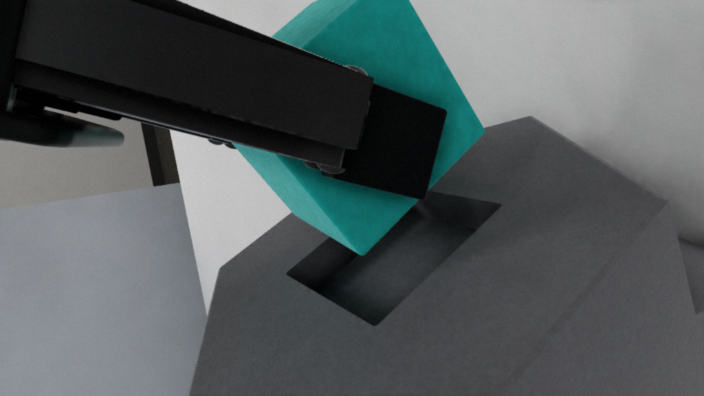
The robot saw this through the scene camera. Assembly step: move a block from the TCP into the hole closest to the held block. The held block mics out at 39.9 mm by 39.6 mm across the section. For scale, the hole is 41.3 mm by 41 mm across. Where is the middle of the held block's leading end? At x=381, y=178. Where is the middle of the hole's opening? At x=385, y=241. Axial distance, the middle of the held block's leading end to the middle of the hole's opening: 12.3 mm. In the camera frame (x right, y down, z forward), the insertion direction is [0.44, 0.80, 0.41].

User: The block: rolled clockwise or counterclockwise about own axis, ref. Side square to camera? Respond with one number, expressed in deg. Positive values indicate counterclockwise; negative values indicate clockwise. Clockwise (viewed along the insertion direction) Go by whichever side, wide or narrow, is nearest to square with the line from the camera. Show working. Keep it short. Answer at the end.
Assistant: Across its leading end, its midline runs from x=324, y=234 to x=434, y=126
Square to the camera, that would run from x=317, y=225 to x=447, y=130
So it's rolled about 18° counterclockwise
Final answer: 18

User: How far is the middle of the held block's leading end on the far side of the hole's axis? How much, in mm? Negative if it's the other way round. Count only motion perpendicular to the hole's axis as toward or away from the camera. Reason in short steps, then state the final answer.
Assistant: Leading end at x=381, y=178, hole at x=385, y=241
Gap along the axis ≈ 12.3 mm
Pushed straight in, it lands at x=401, y=217
Its miss has a component of 14.3 px to the far side
Scale that way ≈ 1.96 px/mm
Offset = 14.3 / 1.96 = 7.3 mm
Final answer: 7.3

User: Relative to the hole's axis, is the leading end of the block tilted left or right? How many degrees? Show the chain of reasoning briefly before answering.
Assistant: Leading end at x=381, y=178
10 mm back along its center line: x=359, y=148
If it were straight, that would be at x=364, y=144
The difference has a component of 6.3 px left
At about 4.2 px/mm, that's 6.3 / 4.2 = 1.5 mm
Its rear end leans asin(1.5 / 10) = 9° that way, so its leading end points right
Final answer: Right, 9 degrees

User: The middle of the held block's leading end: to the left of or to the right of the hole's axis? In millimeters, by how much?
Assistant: Right, 6.2 mm

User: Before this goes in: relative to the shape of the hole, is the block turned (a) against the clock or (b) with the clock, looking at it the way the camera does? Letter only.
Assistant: b

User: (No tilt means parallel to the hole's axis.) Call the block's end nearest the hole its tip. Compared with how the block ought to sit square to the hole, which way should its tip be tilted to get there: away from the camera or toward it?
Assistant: Toward it

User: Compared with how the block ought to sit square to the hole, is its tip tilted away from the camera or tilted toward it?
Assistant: Away from the camera

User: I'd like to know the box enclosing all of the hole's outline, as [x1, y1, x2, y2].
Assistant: [285, 184, 503, 327]

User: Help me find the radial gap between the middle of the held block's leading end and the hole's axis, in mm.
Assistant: 9.6 mm
